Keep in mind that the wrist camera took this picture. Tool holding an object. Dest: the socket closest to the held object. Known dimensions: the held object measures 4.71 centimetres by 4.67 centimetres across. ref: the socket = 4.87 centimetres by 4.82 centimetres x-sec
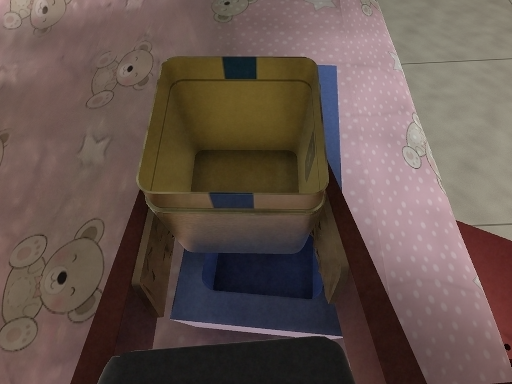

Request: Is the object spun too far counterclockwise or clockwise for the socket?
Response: Counterclockwise

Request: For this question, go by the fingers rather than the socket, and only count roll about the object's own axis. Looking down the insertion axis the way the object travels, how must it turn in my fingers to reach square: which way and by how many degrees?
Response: Counterclockwise, 5 degrees

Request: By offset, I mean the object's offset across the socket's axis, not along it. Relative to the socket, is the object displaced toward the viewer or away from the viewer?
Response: Away from the viewer

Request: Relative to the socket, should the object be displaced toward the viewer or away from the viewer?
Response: Toward the viewer

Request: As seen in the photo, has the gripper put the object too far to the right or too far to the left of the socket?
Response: It has put it too far to the left.

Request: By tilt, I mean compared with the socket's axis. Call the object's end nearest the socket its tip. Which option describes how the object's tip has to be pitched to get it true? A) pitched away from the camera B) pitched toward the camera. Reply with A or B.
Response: B

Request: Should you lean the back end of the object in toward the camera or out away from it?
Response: away
